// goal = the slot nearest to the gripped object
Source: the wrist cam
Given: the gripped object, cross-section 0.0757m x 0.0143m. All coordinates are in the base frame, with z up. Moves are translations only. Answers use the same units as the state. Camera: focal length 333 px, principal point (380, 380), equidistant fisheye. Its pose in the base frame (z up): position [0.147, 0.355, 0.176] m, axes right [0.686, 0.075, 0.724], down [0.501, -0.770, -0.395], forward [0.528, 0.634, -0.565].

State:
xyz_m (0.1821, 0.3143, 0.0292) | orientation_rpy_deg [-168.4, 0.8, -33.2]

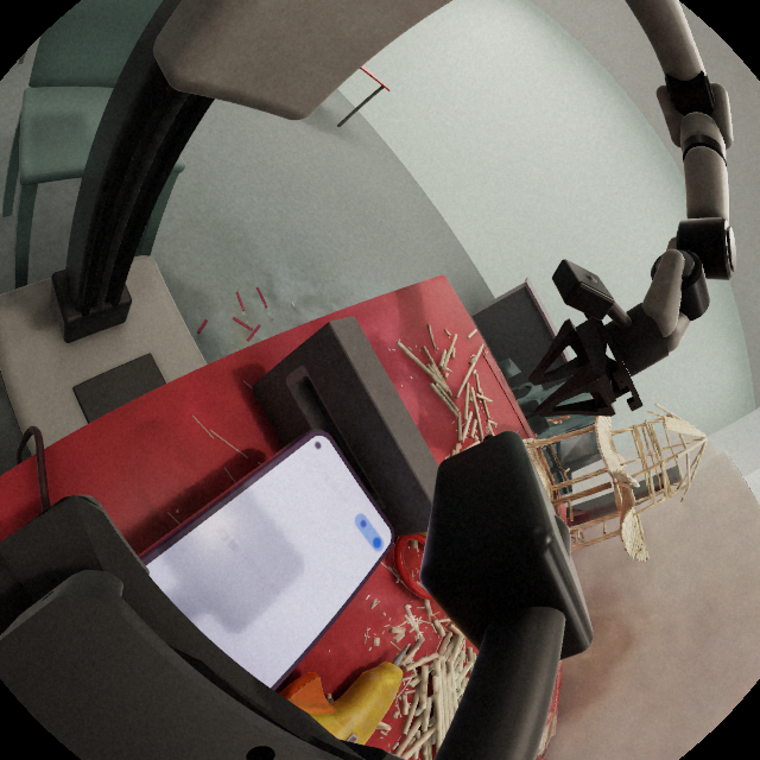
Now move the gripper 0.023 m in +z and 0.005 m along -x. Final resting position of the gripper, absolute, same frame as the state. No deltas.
(0.1771, 0.3143, 0.0522)
